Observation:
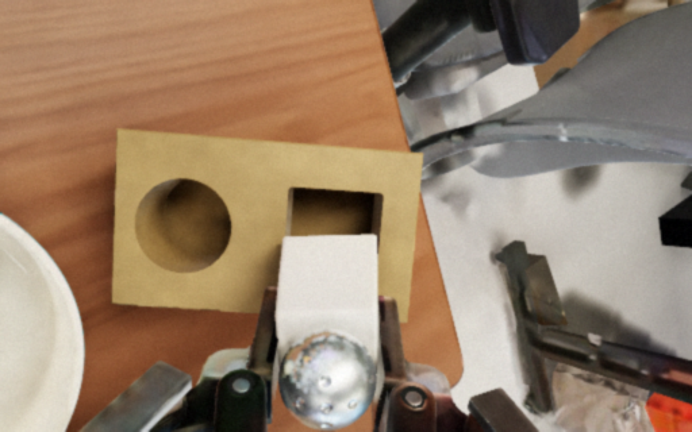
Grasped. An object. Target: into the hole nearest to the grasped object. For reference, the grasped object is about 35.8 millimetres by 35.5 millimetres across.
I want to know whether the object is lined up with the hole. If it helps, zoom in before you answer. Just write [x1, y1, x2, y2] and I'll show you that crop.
[190, 112, 510, 432]
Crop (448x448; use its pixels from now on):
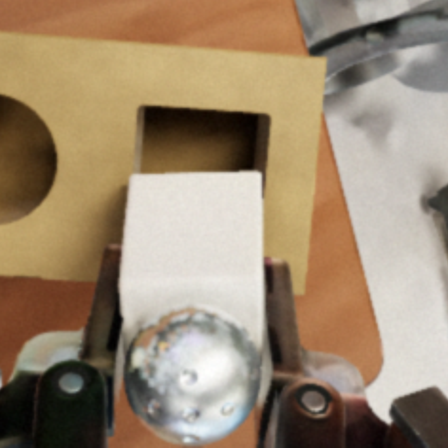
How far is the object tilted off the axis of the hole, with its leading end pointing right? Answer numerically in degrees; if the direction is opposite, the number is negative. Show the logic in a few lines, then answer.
Leading end at (197, 232)
50 mm back along its center line: (194, 325)
If it were straight, that would be at (199, 287)
The difference has a component of 5.2 px left
At about 4.76 px/mm, that's 5.2 / 4.76 = 1.1 mm
Its tail end leans asin(1.1 / 50) = 1° that way, so its leading end points right
So: 1
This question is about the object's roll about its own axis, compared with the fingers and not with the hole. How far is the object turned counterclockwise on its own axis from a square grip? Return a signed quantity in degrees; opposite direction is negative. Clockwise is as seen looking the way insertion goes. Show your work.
Across its leading end, its midline runs from (132, 233) to (261, 231)
Square in the fingers, that would run from (132, 226) to (260, 238)
So it's rolled about 7° counterclockwise
So: 7
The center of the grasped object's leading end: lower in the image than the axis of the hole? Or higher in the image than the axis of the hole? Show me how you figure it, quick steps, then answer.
Leading end at (197, 232), hole at (199, 175)
Gap along the axis ≈ 3.5 mm
Pushed straight in, it lands at (196, 229)
Its miss has a component of 54.4 px down in the image
Scale that way ≈ 3.51 px/mm
Offset = 54.4 / 3.51 = 15.5 mm
So: lower
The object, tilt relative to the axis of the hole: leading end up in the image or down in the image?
up
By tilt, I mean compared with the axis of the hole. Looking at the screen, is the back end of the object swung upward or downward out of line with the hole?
downward
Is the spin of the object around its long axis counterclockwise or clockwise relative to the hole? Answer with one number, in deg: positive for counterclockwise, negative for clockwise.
6
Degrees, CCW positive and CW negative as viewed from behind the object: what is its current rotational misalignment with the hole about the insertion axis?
6°
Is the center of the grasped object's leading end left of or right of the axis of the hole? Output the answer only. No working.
left
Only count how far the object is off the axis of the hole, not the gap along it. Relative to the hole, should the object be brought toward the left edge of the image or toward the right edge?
It should be brought toward the right edge.
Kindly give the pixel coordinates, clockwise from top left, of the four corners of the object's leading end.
(129, 172), (261, 169), (261, 289), (135, 292)
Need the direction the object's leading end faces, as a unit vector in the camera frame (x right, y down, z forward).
[-0.02, -0.28, 0.96]
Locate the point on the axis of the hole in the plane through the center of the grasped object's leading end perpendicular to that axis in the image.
(199, 177)
